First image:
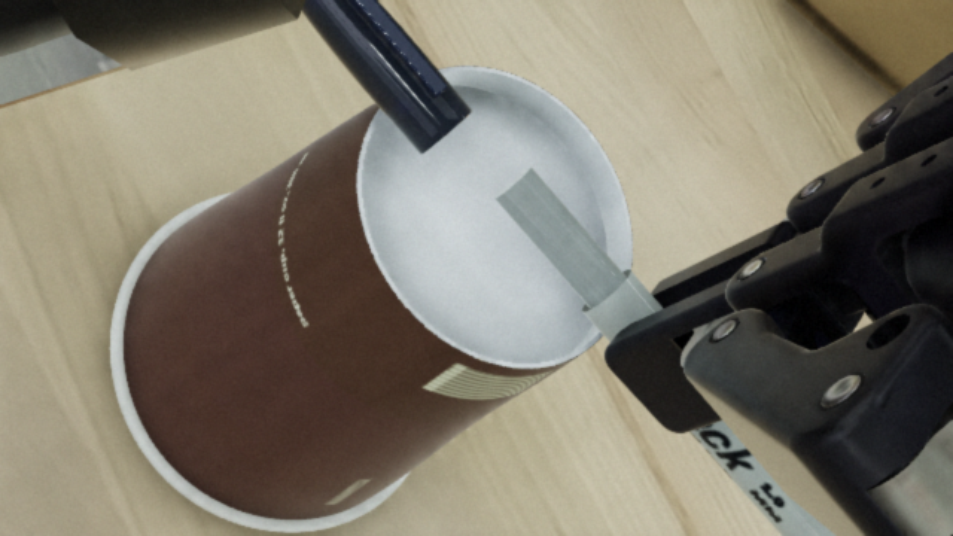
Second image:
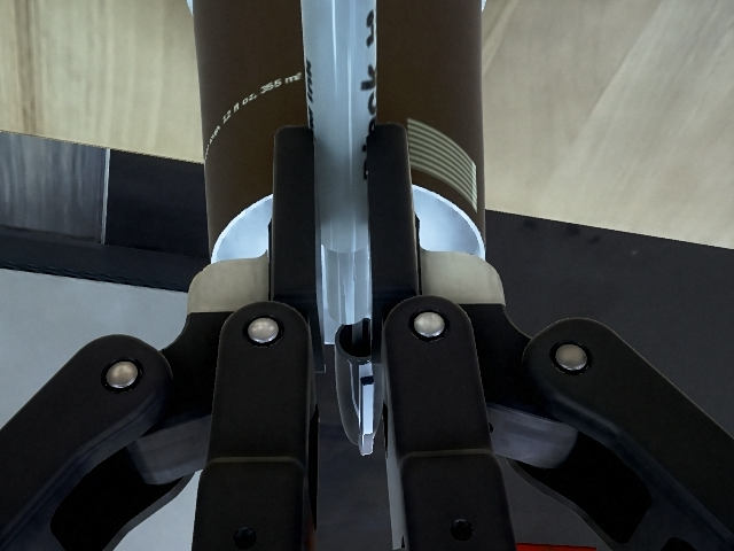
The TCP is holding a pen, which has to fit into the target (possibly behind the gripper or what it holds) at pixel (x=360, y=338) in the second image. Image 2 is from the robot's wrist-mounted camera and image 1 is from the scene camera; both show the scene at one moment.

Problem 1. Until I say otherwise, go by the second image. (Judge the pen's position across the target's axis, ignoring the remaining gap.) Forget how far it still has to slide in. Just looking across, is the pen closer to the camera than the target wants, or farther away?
closer

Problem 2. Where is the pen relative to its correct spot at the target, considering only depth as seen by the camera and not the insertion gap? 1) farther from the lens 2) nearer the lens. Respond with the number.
2

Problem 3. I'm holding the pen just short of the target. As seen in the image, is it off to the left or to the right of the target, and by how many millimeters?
To the left, 2.9 mm

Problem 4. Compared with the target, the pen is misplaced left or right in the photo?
Left
